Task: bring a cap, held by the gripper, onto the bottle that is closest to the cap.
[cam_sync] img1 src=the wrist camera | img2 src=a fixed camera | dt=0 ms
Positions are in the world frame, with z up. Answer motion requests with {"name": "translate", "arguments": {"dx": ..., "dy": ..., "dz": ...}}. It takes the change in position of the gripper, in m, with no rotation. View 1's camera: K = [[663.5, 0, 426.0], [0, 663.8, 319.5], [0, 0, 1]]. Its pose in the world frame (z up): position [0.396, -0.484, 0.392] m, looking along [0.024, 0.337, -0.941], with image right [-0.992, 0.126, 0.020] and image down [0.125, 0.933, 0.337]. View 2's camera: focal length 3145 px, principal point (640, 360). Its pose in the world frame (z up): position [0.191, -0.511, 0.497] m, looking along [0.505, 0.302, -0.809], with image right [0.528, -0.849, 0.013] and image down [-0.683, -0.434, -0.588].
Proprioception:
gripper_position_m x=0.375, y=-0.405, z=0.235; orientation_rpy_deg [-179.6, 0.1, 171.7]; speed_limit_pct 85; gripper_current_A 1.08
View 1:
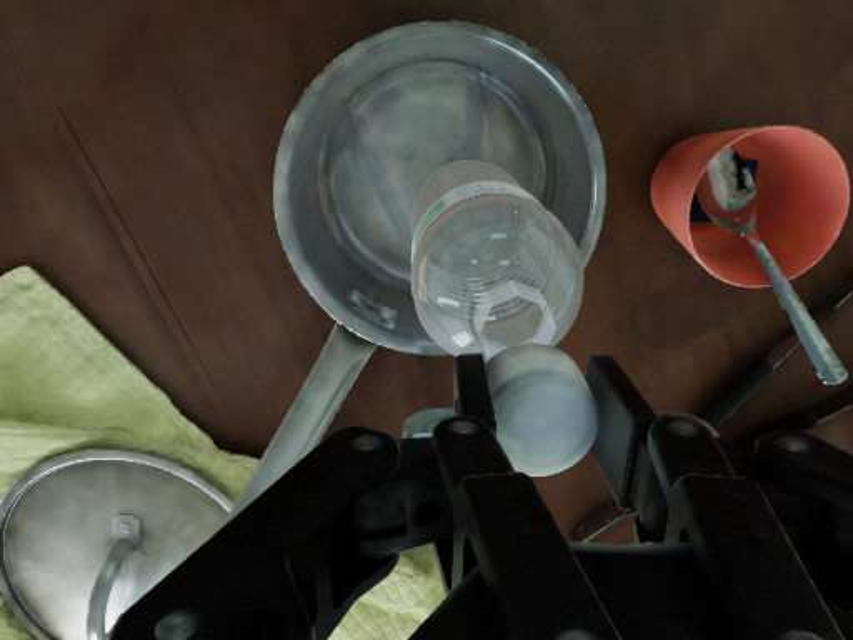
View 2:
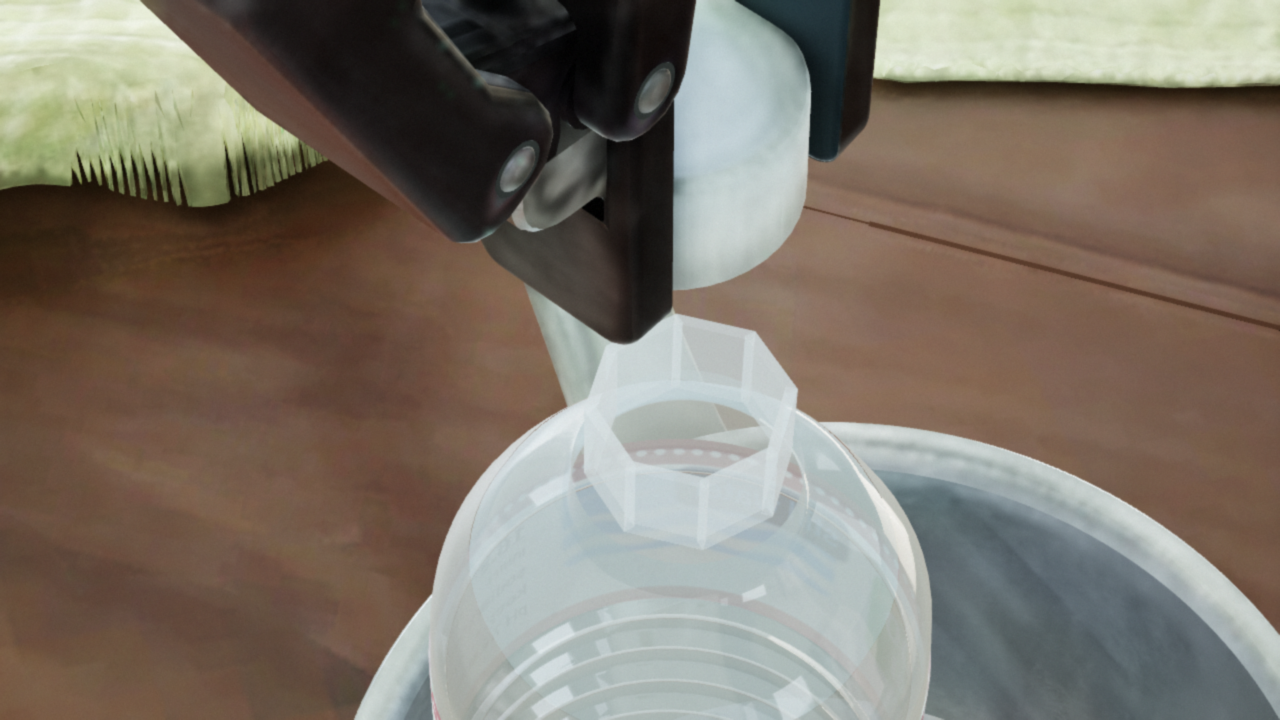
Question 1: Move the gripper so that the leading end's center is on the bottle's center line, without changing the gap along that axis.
{"name": "translate", "arguments": {"dx": -0.002, "dy": -0.005, "dz": 0.000}}

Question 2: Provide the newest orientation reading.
[-179.6, 0.1, 171.7]
